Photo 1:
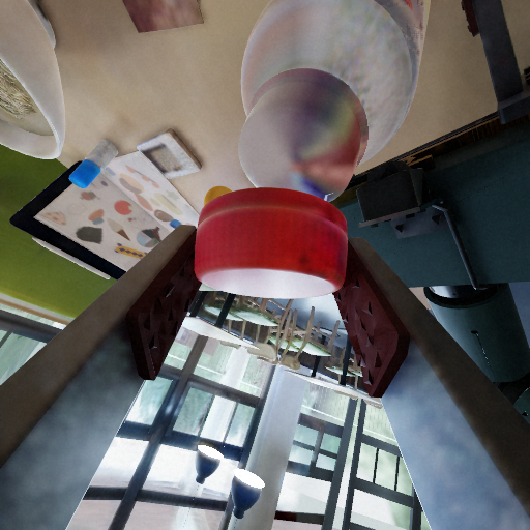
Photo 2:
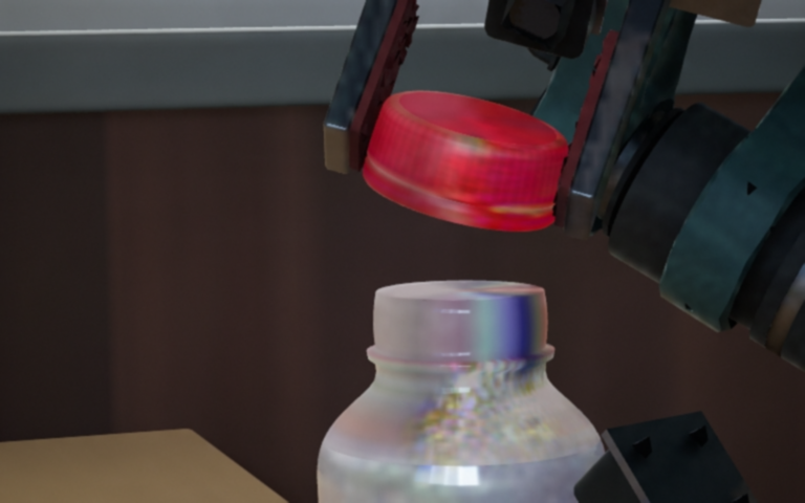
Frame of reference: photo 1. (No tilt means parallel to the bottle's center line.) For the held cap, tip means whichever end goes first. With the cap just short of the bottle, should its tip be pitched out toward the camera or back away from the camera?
Back away from the camera
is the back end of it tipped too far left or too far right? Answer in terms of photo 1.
right
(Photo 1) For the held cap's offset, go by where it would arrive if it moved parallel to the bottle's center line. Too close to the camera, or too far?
Too far.
